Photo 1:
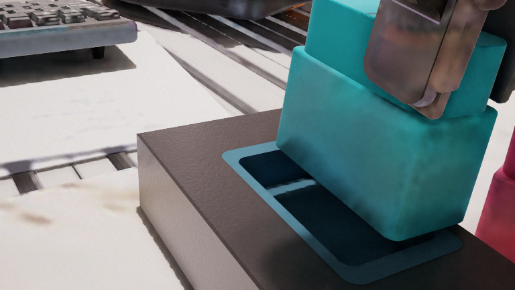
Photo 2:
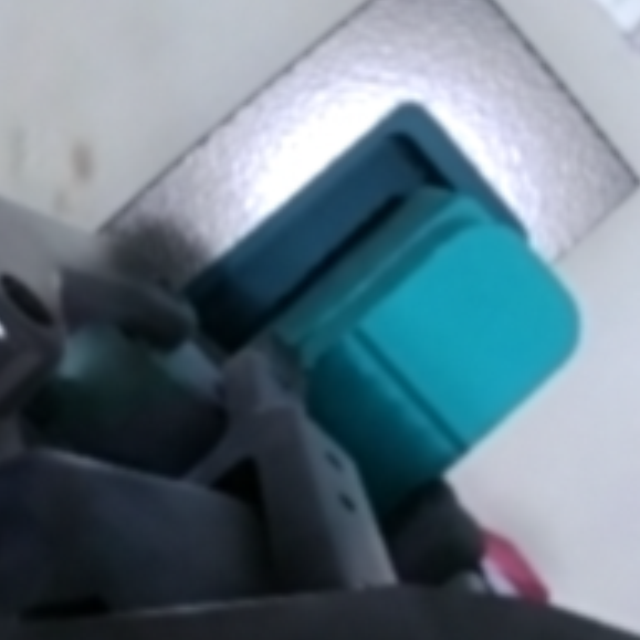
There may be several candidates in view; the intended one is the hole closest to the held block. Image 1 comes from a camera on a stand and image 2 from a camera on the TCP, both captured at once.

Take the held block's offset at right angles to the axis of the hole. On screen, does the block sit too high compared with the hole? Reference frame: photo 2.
No
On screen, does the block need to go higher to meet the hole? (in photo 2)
Yes
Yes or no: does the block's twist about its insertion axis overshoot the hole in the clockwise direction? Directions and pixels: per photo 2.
No
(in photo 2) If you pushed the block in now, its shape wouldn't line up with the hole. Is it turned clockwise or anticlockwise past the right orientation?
It's turned anticlockwise past it.
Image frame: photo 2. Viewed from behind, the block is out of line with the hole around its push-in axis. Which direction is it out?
Counterclockwise
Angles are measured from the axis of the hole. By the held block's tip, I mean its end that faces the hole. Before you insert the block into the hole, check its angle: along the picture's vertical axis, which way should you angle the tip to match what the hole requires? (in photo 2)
Down
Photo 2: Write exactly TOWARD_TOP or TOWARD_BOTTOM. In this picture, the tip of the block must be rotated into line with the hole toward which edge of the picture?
TOWARD_BOTTOM
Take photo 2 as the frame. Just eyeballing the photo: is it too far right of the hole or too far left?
It's too far right.
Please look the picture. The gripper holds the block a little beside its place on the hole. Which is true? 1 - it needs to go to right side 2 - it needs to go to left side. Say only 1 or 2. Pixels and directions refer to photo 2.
2
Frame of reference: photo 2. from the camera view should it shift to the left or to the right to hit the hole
to the left
